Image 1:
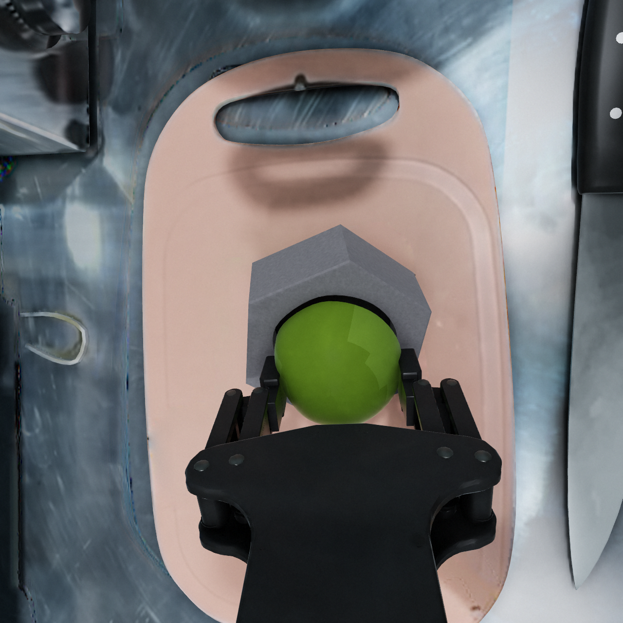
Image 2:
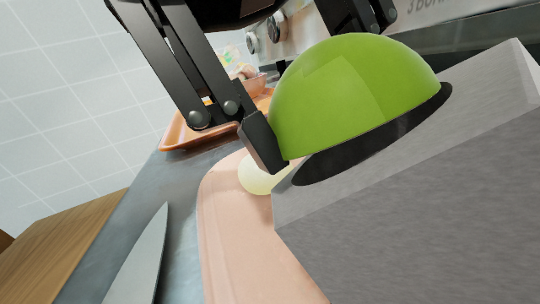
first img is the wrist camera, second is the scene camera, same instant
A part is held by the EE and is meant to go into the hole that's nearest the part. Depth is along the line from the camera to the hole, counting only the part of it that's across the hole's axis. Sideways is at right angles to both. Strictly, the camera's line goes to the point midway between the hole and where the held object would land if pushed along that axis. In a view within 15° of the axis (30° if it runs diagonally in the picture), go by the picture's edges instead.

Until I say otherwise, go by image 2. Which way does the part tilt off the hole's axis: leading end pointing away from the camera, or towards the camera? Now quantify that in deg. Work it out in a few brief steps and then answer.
Leading end at (340, 127)
20 mm back along its center line: (316, 77)
If it were straight, that would be at (307, 84)
The difference has a component of 0.1 px towards the camera
At about 0.46 px/mm, that's 0.1 / 0.46 = 0.2 mm
Its rear end leans asin(0.2 / 20) = 1° that way, so its leading end points away from the camera
Final answer: away, 1°
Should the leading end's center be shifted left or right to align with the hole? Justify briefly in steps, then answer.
Leading end at (340, 127), hole at (352, 138)
Gap along the axis ≈ 5.9 mm
Pushed straight in, it lands at (350, 139)
Its miss has a component of 1.9 px left
Scale that way ≈ 2.94 px/mm
Offset = 1.9 / 2.94 = 0.6 mm
Final answer: right
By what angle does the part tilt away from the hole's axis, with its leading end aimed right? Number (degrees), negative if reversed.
-11
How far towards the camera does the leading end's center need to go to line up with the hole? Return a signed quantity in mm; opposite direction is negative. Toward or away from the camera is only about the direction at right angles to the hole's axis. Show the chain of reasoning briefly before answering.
Image 2: leading end at (340, 127), hole at (352, 138)
Image 1: leading end at (337, 359), hole at (335, 349)
Let g be the gap along the axis, d the offset away from image 2's camera, and s the offset to the right in image 2
s ≈ -0.7 mm
In image 2 it looks 5.8 mm out along the axis: 0.98 g + 0.2 d = 5.8
In image 1 it looks 0.5 mm across the axis (right is positive): -0.62 d - 0.79 s = 0.5
Solving: g = 5.9 mm, d = 0.1 mm
Final answer: 0.1
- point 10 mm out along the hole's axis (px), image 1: (337, 365)
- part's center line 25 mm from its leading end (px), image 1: (333, 395)
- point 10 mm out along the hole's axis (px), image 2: (335, 117)
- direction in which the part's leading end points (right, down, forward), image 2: [0.47, 0.88, 0.08]
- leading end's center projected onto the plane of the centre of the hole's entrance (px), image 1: (336, 350)
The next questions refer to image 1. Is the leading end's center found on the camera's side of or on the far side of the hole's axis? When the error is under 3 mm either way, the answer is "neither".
neither
